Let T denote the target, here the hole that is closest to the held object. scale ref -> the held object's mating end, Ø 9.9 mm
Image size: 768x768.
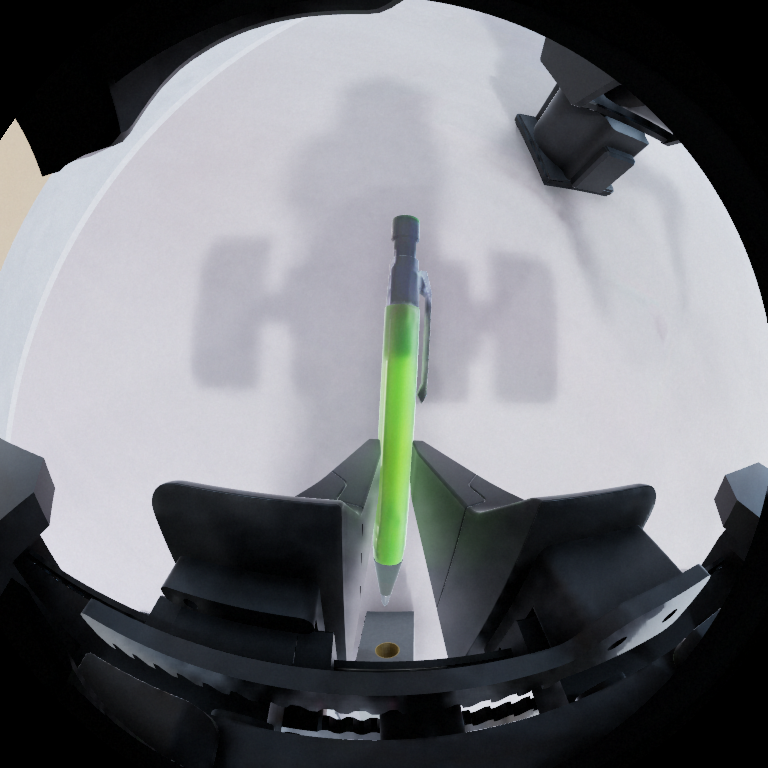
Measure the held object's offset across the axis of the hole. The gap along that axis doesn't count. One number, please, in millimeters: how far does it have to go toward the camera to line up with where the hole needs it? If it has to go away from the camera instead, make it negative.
-3 mm
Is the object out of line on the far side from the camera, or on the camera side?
On the camera side, 3 mm.
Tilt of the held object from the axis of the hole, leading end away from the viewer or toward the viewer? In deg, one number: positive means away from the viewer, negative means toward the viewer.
2
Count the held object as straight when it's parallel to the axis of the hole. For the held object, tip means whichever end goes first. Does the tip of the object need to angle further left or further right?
Further right
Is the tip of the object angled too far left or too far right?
Too far left
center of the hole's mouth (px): (387, 650)
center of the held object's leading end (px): (384, 606)
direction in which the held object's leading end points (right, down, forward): [-0.05, 1.00, 0.01]
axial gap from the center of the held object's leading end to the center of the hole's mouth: 32 mm
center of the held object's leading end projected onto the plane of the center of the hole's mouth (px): (388, 653)
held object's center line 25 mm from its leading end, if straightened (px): (380, 559)
